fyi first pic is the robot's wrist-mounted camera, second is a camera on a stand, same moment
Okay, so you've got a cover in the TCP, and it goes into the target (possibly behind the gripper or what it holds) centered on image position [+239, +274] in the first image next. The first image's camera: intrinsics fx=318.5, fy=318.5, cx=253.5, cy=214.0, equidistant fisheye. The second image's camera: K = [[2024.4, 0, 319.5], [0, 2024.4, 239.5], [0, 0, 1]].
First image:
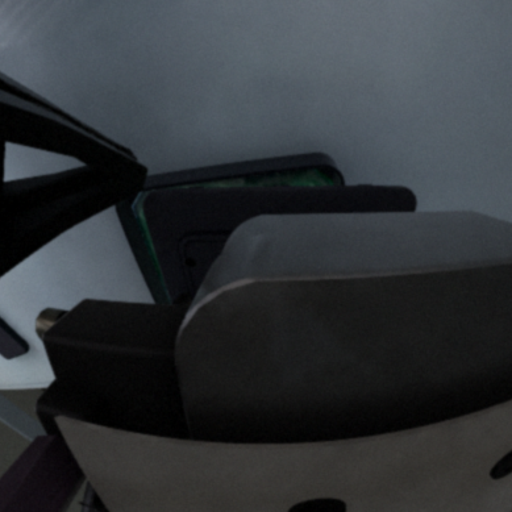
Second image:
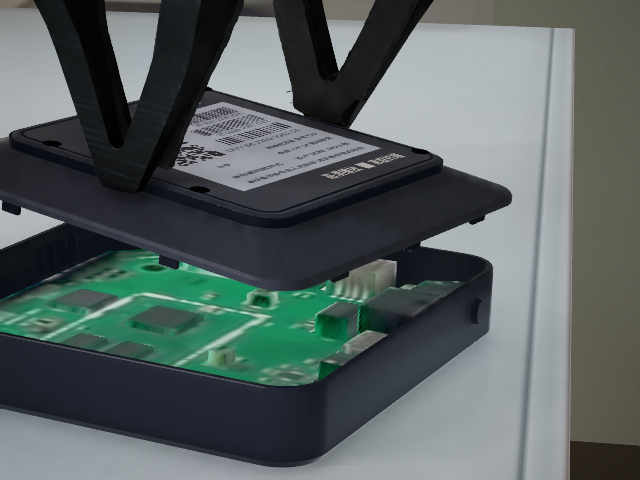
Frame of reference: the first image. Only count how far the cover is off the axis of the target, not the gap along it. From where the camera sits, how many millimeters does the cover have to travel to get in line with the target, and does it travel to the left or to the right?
20.1 mm, to the left

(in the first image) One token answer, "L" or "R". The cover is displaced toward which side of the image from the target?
R

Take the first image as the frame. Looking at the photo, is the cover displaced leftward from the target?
No

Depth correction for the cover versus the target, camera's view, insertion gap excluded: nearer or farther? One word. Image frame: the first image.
farther

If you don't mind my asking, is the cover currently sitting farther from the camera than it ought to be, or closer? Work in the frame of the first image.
closer

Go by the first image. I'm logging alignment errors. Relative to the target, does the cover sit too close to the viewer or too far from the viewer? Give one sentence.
It sits too close to the viewer.

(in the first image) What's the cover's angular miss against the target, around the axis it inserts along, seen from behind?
7 degrees clockwise

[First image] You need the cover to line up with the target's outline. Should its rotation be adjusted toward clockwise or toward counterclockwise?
It should be adjusted toward counterclockwise.

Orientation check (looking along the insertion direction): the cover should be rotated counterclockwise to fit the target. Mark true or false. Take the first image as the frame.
True

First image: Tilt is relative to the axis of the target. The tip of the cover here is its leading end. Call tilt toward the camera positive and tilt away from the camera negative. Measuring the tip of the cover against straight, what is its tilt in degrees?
+6°
